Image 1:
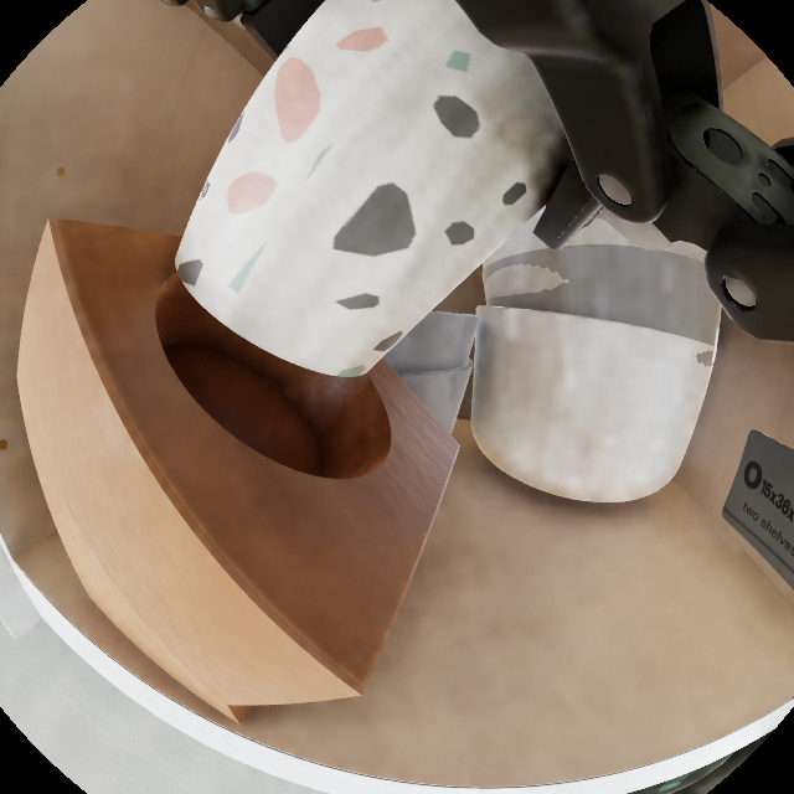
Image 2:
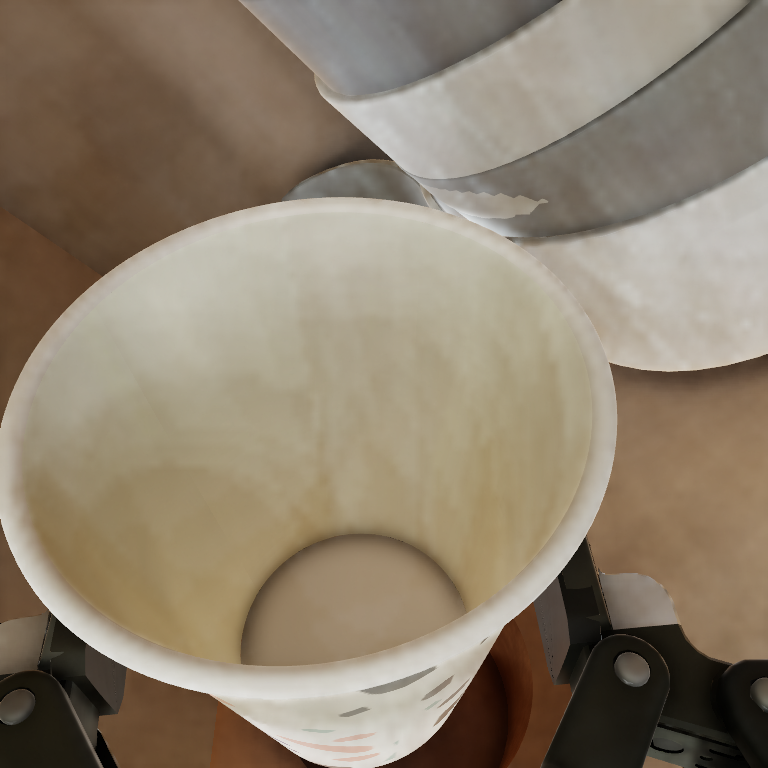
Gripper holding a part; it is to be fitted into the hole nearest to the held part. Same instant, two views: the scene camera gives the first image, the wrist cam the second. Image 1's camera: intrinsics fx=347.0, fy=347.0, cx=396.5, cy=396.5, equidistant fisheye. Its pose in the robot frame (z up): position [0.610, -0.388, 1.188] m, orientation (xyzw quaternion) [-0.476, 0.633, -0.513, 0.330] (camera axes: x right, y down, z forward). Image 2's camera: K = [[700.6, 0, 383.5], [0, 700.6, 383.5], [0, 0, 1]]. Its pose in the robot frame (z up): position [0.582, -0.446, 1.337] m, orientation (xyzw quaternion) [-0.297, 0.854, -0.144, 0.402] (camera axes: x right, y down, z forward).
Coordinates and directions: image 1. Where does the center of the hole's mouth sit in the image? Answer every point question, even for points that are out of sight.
[288, 355]
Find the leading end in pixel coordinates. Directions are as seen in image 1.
[279, 301]
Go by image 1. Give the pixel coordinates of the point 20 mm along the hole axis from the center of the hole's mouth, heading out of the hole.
[340, 296]
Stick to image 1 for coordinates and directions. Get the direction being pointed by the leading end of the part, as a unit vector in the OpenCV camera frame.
[-0.62, 0.71, 0.34]
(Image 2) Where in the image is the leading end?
[356, 645]
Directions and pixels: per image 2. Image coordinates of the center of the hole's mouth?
[405, 668]
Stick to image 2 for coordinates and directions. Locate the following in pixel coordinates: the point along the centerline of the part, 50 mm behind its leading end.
[343, 562]
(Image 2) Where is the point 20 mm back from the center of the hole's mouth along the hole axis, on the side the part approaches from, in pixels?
[414, 640]
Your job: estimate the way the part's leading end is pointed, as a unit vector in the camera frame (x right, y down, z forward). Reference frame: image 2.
[0.03, 0.64, 0.76]
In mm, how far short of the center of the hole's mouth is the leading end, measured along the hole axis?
5.9 mm
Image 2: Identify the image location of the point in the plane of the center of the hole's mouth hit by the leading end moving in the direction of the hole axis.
[355, 653]
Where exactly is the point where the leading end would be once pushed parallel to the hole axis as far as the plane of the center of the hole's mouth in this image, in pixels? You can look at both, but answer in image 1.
[267, 317]
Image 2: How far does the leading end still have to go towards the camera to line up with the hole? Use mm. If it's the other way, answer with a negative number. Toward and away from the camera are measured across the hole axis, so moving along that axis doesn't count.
0.5
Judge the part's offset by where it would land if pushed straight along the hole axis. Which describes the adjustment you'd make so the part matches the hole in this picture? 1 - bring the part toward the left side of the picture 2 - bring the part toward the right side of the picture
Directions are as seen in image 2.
2
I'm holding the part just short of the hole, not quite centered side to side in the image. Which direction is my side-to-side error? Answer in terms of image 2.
Leftward.
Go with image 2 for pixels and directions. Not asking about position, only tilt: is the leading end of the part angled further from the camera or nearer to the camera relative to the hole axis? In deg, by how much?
Further, 2 deg
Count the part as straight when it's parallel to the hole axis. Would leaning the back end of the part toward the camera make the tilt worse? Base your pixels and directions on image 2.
Yes
